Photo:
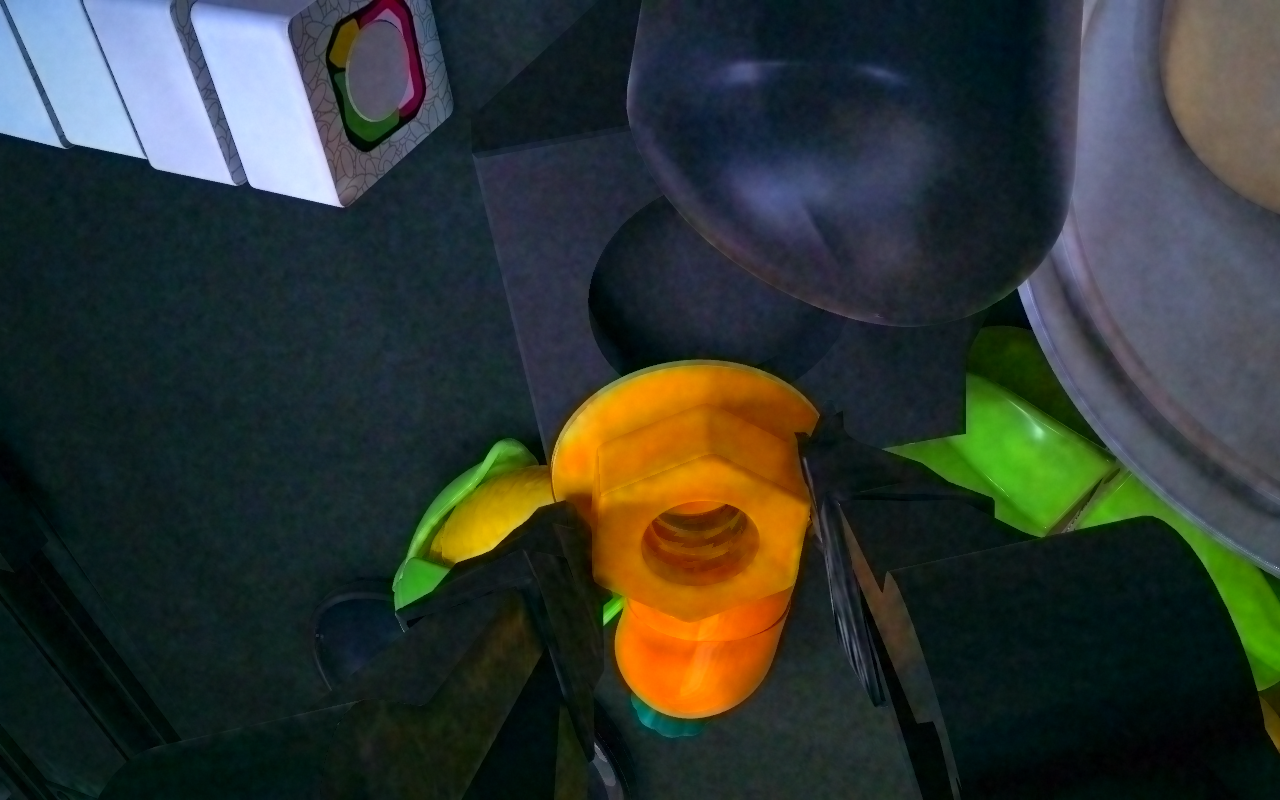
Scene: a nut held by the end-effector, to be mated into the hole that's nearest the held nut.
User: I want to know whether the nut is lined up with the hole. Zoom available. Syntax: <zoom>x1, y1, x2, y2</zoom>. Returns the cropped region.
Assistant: <zoom>370, 60, 960, 650</zoom>
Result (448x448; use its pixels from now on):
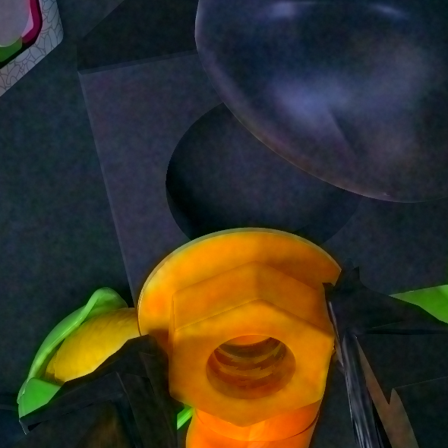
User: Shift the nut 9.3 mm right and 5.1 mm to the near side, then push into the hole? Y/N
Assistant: No. Swing the nut's tail end 3.9° right, pivoting on its leading end. Then make that move, and push it straight in.
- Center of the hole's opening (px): (267, 181)
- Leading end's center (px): (244, 312)
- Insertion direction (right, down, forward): [-0.11, -0.60, 0.80]
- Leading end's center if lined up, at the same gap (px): (295, 274)
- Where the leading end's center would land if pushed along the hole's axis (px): (223, 216)
